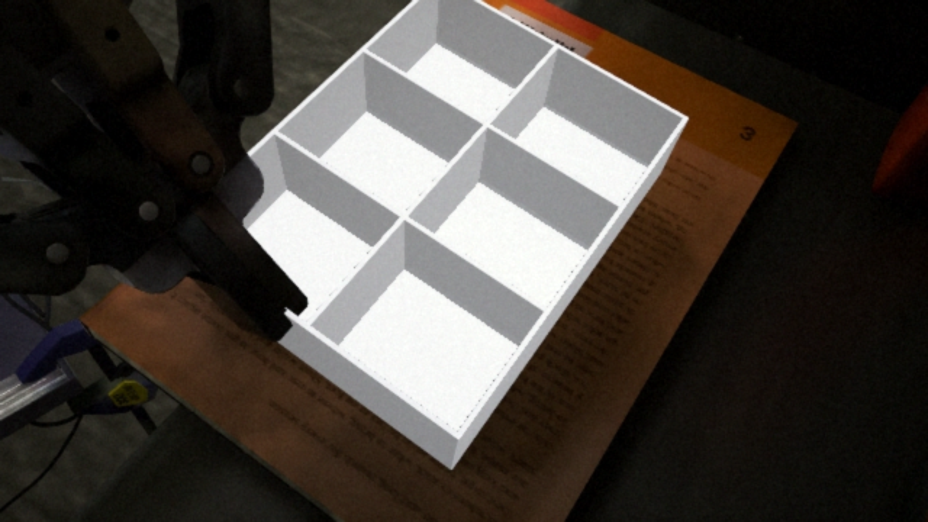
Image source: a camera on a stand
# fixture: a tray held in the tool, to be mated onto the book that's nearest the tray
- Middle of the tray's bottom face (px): x=441, y=223
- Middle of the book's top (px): x=490, y=205
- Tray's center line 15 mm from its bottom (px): x=444, y=196
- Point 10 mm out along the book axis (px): x=494, y=185
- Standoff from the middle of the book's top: 9.8 mm
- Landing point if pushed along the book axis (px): x=439, y=242
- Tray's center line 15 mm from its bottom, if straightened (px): x=445, y=191

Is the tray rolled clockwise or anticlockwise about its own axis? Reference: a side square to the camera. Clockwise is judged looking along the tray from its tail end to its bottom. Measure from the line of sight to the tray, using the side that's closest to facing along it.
Clockwise

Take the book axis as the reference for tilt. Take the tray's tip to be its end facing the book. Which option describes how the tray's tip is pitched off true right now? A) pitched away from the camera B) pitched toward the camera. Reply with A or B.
A

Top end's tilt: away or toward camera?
toward

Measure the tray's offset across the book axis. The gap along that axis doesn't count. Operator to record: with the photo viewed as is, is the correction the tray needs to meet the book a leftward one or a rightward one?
Rightward

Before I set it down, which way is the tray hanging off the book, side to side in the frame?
Left

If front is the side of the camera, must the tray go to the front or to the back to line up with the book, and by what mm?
To the back, 17.9 mm.
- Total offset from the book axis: 22.9 mm
